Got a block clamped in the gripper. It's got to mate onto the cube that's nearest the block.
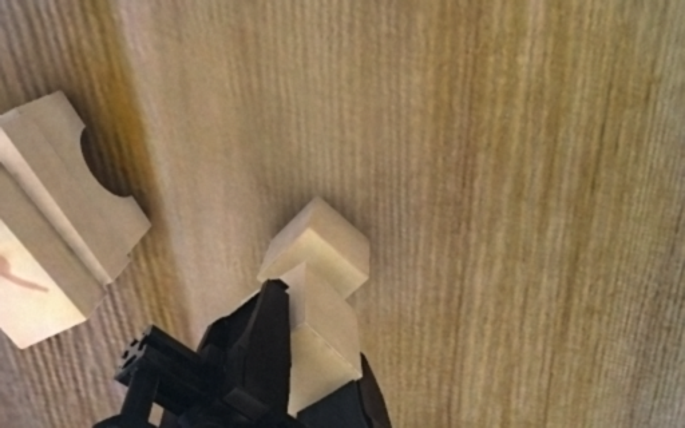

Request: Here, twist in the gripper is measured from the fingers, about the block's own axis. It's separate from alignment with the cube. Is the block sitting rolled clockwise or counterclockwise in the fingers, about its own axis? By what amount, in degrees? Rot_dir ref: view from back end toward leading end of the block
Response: Clockwise, 5 degrees

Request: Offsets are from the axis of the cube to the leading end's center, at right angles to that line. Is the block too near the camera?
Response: No

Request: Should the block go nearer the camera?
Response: Yes

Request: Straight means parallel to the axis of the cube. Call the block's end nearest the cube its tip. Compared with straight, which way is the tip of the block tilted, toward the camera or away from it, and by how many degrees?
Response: Toward the camera, 6°

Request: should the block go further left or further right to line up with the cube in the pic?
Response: further right

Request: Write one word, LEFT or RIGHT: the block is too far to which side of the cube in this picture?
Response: LEFT

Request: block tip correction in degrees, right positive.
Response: 8

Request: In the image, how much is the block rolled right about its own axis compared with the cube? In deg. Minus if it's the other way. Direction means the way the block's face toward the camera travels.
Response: 11

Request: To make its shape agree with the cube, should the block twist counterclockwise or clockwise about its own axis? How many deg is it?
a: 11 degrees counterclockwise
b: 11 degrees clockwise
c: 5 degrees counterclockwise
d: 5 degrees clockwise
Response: a
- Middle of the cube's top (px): (312, 278)
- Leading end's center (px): (298, 305)
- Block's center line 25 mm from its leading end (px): (297, 361)
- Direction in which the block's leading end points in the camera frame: [-0.06, -0.53, 0.85]
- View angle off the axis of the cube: 32 degrees
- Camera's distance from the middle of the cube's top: 19.4 cm
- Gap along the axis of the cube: 12.3 mm
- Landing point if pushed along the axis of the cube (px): (302, 286)
